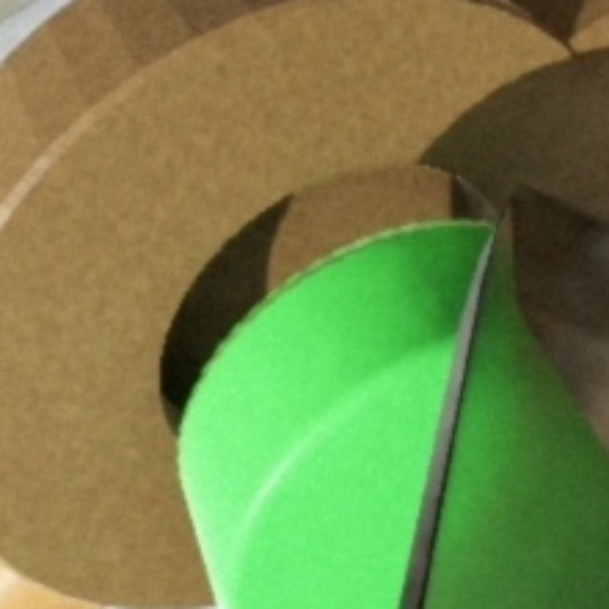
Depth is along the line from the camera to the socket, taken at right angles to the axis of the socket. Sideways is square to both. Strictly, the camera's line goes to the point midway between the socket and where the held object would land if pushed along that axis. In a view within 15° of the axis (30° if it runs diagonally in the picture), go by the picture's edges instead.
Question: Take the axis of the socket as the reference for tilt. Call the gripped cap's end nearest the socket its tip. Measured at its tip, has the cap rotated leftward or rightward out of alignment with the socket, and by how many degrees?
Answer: Rightward, 5°
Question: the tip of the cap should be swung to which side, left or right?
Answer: left
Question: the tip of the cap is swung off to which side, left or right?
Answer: right
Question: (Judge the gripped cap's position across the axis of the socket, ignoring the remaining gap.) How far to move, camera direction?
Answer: 5.2 mm away from the camera.
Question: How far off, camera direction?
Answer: 5.2 mm too close to the camera.
